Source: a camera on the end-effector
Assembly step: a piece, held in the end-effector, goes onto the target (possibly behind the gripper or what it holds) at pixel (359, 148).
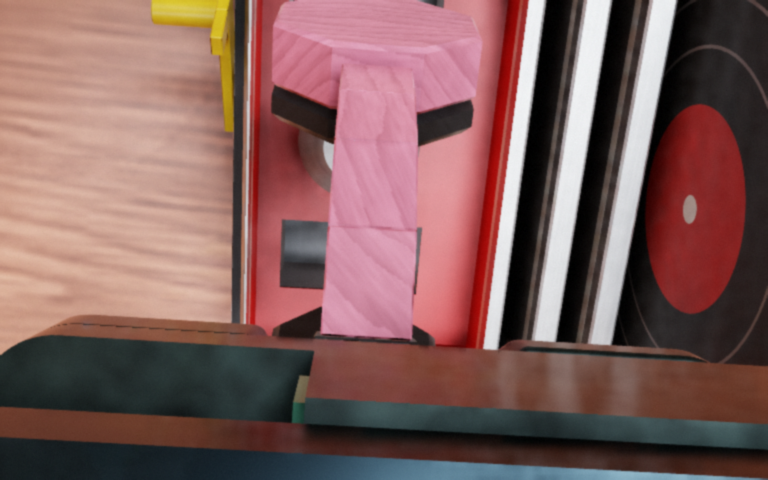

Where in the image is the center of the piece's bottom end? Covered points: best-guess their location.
(363, 200)
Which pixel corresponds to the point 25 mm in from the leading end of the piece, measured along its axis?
(361, 243)
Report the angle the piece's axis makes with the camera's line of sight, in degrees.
25 degrees
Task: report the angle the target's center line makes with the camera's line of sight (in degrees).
16 degrees
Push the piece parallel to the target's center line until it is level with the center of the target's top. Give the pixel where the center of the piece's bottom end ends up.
(361, 159)
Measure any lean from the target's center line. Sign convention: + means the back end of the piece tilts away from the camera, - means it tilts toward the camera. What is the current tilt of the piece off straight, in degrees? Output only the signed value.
+5
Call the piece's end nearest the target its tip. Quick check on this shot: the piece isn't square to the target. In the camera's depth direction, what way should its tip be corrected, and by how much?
Away from the camera, 5°
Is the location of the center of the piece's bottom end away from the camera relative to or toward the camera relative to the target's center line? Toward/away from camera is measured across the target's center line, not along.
away
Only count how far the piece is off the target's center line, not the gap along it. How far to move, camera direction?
3.5 mm toward the camera.
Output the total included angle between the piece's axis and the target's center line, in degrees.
5 degrees
